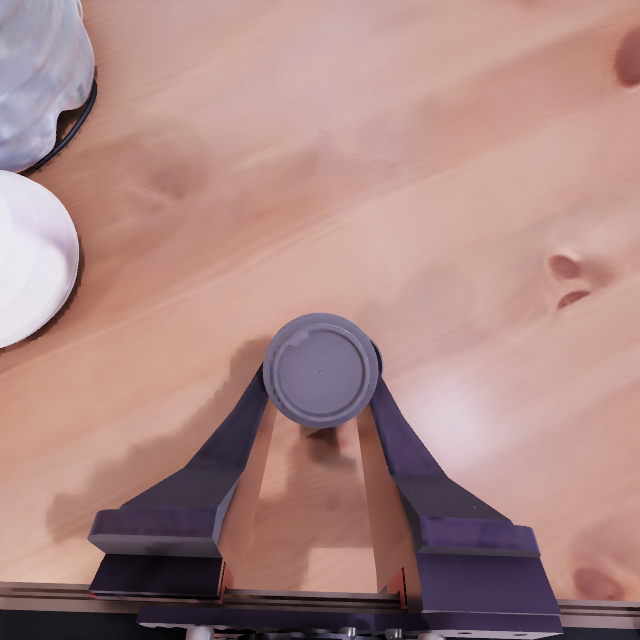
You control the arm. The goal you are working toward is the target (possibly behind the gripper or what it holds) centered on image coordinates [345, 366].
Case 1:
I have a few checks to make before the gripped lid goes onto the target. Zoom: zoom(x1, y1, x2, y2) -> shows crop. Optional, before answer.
zoom(220, 230, 420, 430)
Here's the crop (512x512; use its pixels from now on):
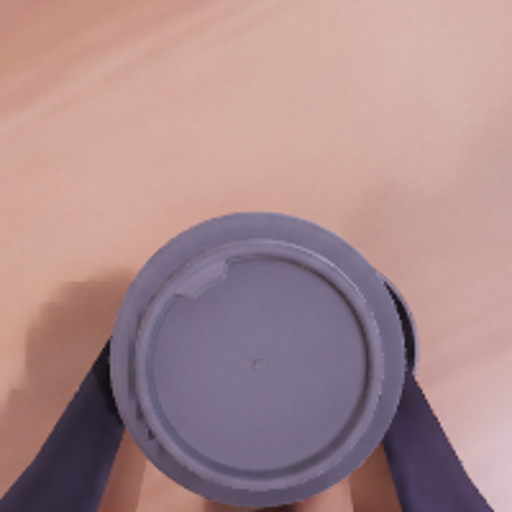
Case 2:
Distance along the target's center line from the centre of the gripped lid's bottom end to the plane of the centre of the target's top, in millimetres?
Hard to tell when looking along the axis: about 19 to 37 mm. A side view would settle it.
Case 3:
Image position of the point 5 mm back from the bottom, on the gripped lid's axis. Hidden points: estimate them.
(258, 363)
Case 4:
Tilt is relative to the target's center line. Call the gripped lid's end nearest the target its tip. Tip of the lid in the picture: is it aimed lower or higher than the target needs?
higher
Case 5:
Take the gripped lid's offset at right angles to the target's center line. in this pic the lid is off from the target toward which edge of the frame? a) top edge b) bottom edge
b
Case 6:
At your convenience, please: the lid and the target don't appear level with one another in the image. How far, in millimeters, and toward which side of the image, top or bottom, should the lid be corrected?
Toward the top, 4.3 mm
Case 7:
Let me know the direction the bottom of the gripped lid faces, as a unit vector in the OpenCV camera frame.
[-0.03, -0.03, 1.00]
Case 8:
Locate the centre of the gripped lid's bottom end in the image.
(257, 357)
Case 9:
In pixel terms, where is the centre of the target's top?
(322, 348)
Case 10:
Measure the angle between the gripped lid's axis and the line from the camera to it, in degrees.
9°
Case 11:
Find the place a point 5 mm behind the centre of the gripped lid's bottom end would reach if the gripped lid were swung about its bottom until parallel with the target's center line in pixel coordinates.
(257, 354)
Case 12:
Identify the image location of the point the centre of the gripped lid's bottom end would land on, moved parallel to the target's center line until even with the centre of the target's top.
(256, 375)
